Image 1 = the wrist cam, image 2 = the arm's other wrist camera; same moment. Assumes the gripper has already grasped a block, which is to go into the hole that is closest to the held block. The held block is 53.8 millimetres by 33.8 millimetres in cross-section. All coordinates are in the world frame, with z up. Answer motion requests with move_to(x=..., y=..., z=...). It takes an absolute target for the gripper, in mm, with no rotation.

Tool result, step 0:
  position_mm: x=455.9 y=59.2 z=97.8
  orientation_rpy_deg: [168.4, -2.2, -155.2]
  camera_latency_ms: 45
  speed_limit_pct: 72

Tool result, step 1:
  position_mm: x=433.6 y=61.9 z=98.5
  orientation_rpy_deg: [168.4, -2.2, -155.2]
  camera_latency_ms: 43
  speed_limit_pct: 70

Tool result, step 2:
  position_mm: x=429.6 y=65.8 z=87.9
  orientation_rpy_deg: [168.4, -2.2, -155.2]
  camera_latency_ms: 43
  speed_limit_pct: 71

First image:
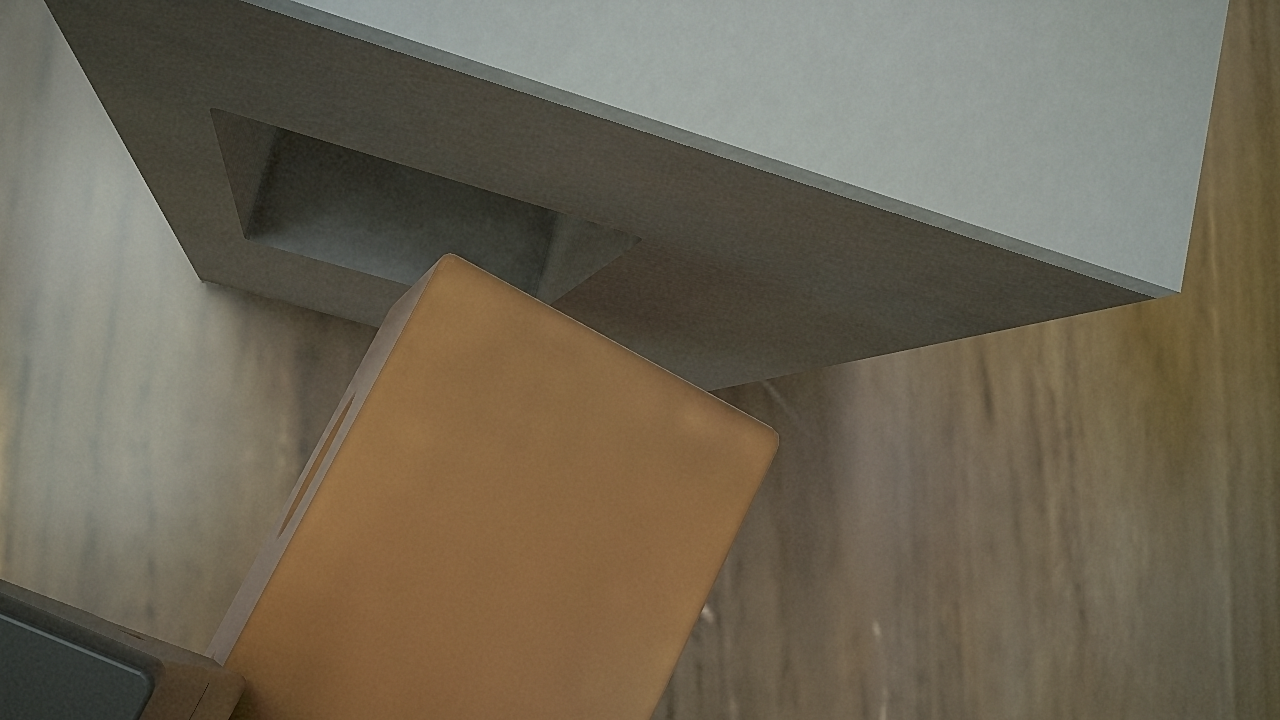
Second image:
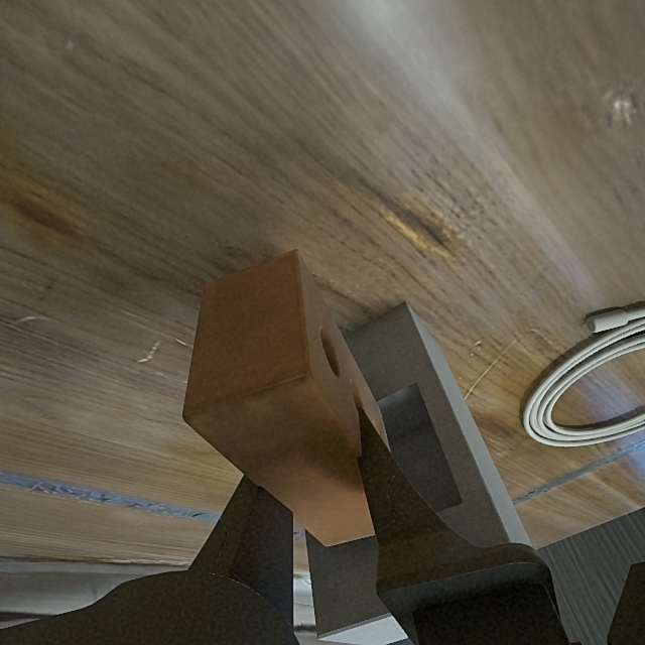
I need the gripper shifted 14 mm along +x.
move_to(x=443.6, y=65.8, z=87.9)
